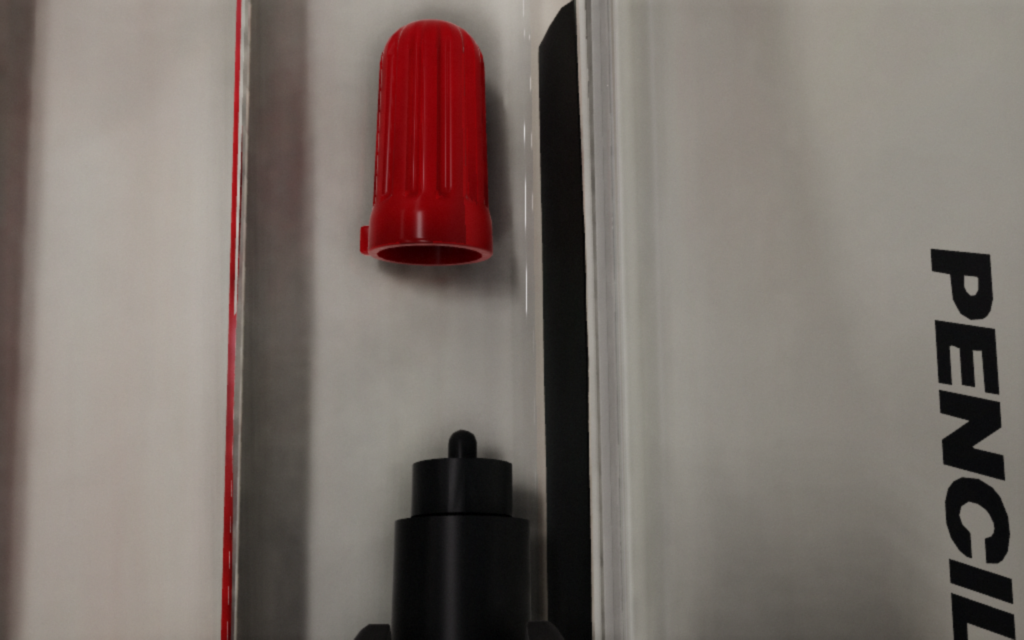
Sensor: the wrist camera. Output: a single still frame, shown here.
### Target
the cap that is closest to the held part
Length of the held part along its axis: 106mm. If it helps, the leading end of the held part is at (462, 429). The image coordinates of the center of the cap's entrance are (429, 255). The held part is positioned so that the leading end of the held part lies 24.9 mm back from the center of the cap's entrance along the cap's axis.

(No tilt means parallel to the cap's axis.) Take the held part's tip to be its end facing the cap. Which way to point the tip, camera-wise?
Toward the camera.
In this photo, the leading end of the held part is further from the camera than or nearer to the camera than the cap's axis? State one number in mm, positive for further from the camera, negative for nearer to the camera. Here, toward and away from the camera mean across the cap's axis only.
-2.3
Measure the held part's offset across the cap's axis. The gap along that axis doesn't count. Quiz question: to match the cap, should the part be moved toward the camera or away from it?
Away from it
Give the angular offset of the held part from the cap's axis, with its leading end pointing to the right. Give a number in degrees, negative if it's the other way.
0
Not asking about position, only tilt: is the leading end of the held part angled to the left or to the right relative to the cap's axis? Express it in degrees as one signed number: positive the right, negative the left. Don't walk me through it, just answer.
0
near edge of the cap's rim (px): (428, 245)
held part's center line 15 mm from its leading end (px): (461, 540)
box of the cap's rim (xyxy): [376, 245, 481, 264]
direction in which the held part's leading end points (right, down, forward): [-0.01, -0.95, 0.31]
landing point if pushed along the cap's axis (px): (463, 252)
